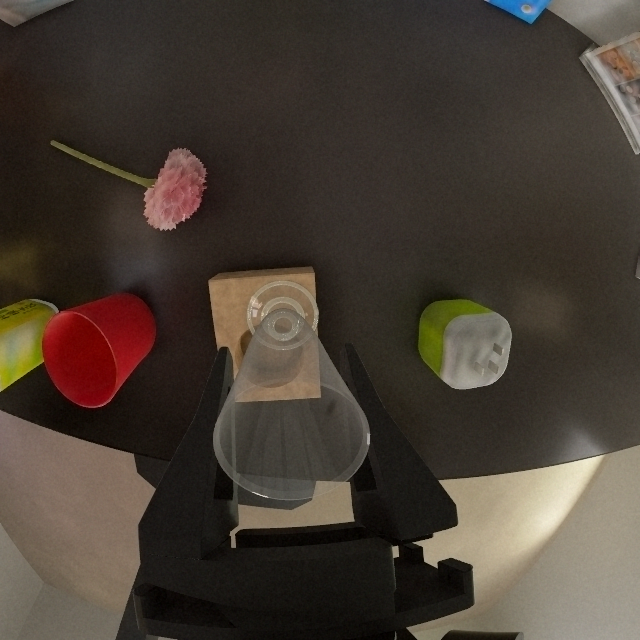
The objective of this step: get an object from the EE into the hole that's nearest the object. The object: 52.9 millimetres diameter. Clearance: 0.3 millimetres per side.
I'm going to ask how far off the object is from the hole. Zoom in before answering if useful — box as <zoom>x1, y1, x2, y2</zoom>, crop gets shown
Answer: <zoom>100, 120, 480, 500</zoom>
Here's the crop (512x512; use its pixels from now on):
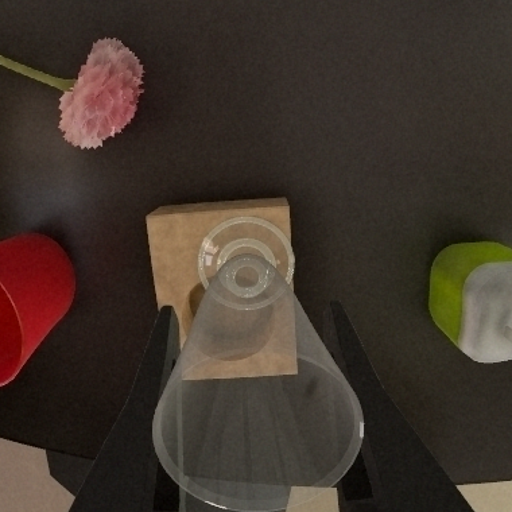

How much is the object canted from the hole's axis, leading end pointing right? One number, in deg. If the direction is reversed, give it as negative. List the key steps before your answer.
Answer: Leading end at x=246, y=263
50 mm back along its center line: x=248, y=294
If it were straight, that would be at x=241, y=295
The difference has a component of 6.5 px right
At about 2.32 px/mm, that's 6.5 / 2.32 = 2.8 mm
Its rear end leans asin(2.8 / 50) = 3° that way, so its leading end points left
=> -3

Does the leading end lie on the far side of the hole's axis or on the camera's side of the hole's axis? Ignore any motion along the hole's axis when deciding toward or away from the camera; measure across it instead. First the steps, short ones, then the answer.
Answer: Leading end at x=246, y=263, hole at x=227, y=319
Gap along the axis ≈ 1.8 mm
Pushed straight in, it lands at x=246, y=262
Its miss has a component of 58.7 px towards the camera
Scale that way ≈ 1.7 px/mm
Offset = 58.7 / 1.7 = 34.5 mm
=> Camera's side

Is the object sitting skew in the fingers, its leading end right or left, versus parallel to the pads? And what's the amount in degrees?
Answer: Left, 1°

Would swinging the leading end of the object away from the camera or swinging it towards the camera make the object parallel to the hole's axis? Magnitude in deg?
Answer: Towards, 1°
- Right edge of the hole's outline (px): x=274, y=326
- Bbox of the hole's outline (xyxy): [181, 274, 274, 360]
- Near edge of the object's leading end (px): x=254, y=215
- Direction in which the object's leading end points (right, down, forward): [-0.13, -0.28, 0.95]
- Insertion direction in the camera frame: [-0.07, -0.28, 0.96]
